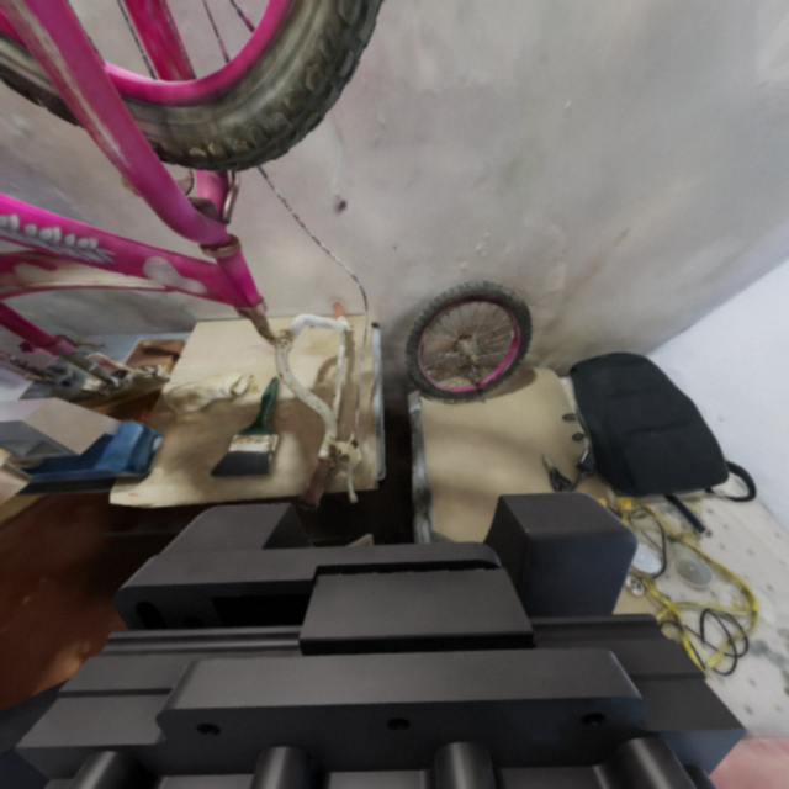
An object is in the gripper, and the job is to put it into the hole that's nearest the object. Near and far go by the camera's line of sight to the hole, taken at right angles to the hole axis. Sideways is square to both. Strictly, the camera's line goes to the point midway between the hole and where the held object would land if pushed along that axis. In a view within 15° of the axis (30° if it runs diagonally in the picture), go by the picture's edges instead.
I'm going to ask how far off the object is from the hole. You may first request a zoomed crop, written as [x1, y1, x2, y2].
[0, 390, 140, 530]
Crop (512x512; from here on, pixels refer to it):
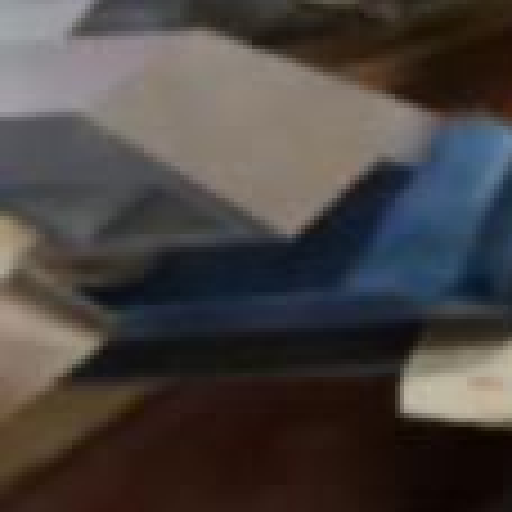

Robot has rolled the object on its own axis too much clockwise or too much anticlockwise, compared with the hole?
anticlockwise

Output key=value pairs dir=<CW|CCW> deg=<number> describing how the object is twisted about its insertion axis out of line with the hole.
dir=CCW deg=6

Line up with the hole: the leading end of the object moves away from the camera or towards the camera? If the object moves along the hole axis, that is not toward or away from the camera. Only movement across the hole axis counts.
Away

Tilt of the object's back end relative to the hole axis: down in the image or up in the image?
Up

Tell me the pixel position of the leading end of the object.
(42, 286)

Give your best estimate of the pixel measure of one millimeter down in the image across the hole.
3.7

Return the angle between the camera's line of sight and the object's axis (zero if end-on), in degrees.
68

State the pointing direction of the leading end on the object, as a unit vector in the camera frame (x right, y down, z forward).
[-0.08, -0.59, 0.81]

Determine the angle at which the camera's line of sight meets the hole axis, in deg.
68

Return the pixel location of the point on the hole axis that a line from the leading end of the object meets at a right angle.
(9, 290)

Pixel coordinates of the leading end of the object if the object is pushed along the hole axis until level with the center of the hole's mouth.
(146, 205)
